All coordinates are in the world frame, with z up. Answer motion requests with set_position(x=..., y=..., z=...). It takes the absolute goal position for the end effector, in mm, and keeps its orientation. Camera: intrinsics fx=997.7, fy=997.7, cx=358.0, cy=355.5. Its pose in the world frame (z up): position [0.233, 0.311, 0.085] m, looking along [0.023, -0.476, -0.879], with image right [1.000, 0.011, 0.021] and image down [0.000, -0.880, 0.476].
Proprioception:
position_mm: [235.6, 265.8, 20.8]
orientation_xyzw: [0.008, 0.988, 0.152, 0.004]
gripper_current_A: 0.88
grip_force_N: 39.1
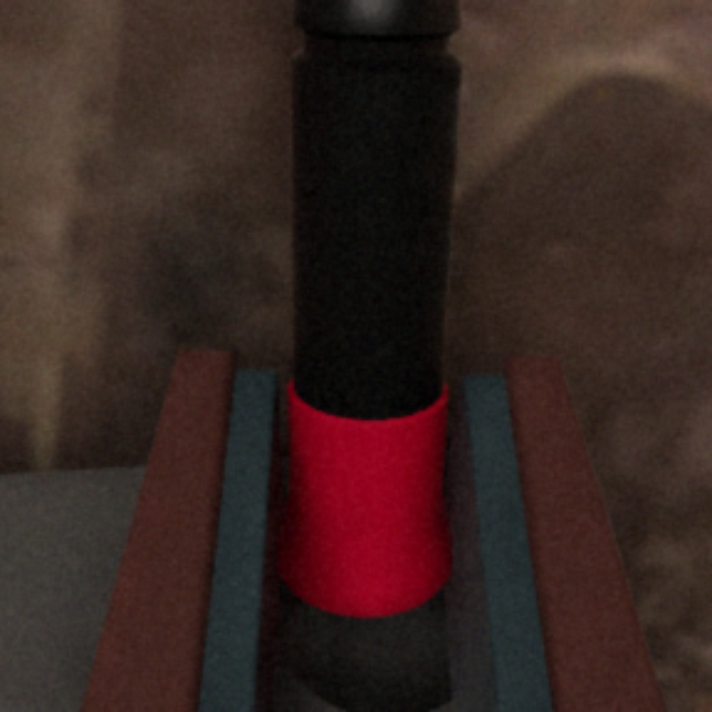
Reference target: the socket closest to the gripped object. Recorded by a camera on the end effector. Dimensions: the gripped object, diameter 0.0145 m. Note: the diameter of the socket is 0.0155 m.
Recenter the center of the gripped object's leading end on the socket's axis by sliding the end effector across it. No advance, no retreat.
set_position(x=237.2, y=265.8, z=25.0)
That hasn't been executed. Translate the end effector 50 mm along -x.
set_position(x=185.6, y=265.8, z=20.8)
